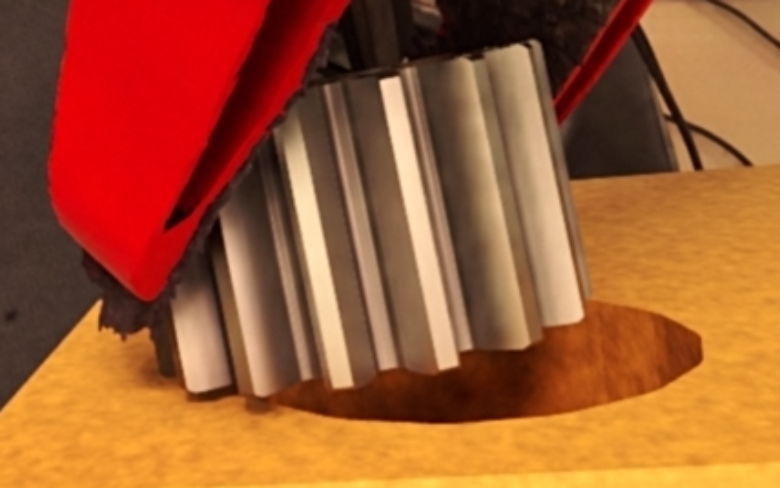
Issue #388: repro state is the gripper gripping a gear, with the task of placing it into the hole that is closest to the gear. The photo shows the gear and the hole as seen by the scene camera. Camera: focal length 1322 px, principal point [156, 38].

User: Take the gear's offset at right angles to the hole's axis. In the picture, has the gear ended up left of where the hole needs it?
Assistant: Yes

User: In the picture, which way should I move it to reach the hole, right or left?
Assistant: right

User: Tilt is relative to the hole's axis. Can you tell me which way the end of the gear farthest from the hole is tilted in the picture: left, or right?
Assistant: Left

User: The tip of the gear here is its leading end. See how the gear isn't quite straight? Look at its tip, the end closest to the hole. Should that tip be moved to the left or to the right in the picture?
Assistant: Left

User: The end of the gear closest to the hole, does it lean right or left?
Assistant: It leans right.

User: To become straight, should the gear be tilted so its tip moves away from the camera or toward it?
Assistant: It should be tilted so its tip moves away from the camera.

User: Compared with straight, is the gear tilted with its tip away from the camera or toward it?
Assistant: It's tilted with its tip toward the camera.
